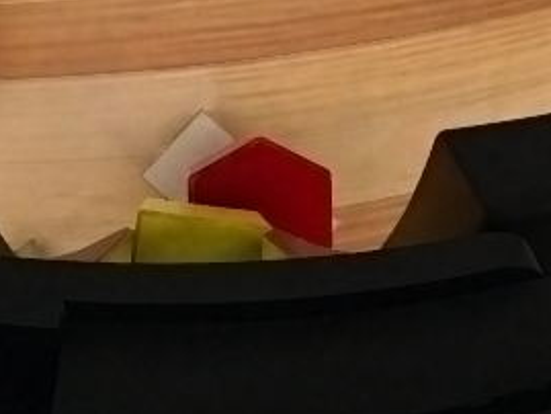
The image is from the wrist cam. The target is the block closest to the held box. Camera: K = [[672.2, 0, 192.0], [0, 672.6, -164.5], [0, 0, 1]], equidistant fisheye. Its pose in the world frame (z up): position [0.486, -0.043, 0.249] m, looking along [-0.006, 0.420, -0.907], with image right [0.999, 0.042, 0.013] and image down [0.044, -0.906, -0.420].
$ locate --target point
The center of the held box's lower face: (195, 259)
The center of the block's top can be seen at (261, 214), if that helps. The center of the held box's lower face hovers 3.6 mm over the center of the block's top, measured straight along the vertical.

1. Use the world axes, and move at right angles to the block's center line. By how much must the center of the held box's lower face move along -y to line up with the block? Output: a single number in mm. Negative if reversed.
-12
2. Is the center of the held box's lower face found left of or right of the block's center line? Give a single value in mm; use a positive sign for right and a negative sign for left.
-17
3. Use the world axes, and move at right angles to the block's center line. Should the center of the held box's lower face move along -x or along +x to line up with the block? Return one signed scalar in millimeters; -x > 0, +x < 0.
-17
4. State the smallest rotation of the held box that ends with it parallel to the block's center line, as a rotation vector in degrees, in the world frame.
[0, 1, 0]
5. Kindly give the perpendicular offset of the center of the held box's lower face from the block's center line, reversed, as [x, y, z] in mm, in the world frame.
[16.6, 11.9, 0.0]
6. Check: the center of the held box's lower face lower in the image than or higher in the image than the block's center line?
lower
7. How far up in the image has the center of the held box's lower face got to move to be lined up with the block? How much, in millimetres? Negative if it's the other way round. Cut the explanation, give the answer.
11
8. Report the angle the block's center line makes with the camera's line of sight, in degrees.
10
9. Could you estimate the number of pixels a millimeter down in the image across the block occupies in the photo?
3.7
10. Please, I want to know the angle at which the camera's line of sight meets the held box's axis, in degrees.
11
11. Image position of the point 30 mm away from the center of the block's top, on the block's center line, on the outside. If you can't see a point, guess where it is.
(277, 231)
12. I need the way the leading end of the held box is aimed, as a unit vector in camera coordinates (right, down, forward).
[0.00, 0.43, 0.90]
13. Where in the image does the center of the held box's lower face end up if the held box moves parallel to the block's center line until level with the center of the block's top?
(194, 256)
